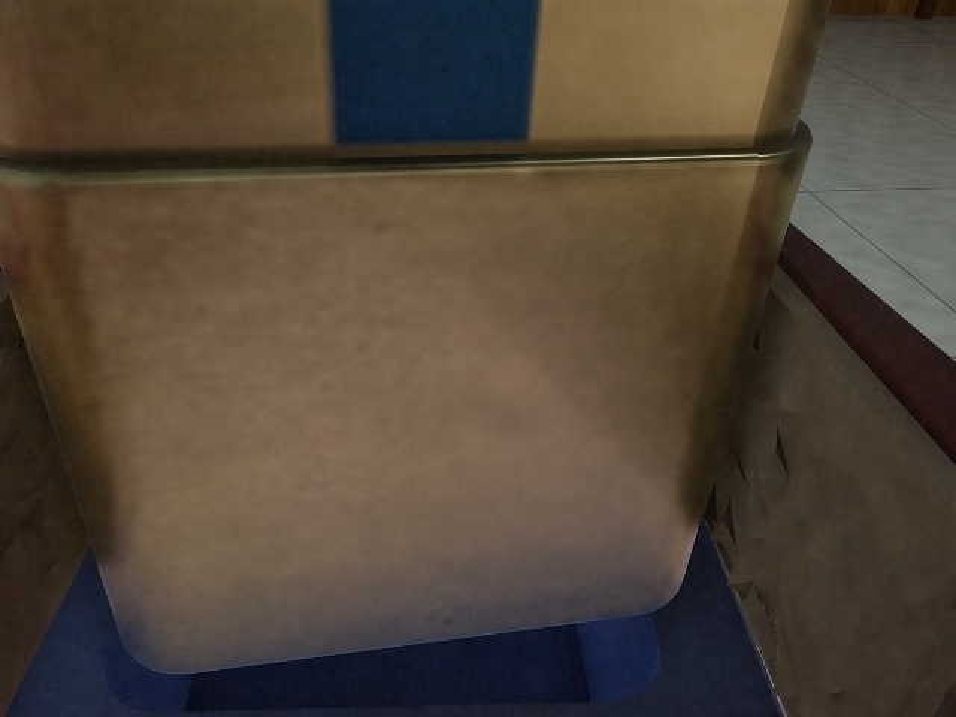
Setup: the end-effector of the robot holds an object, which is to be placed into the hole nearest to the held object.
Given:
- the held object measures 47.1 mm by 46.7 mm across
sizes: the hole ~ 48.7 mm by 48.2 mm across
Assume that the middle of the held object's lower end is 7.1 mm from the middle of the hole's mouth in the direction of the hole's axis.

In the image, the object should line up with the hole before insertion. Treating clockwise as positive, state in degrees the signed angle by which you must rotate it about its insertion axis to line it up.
+7°

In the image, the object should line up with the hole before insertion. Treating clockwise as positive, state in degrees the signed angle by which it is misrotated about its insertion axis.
-7°

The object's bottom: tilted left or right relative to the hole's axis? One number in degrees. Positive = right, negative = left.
1

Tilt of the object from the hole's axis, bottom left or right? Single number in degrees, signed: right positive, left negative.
1

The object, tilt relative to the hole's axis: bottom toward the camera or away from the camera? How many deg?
1 degree away

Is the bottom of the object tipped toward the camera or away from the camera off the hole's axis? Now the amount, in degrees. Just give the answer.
1 degree away

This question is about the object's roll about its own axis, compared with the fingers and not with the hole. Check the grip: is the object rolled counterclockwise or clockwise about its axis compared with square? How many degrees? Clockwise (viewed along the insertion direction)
8 degrees counterclockwise

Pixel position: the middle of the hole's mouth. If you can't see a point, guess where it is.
(393, 499)

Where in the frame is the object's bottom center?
(393, 448)

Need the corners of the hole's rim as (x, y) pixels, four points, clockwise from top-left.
(204, 364), (582, 369), (675, 700), (81, 713)

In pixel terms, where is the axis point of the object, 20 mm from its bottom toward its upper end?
(391, 278)

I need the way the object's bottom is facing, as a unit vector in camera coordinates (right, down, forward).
[-0.05, 0.81, 0.59]

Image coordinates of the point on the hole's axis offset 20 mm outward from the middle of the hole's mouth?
(393, 342)
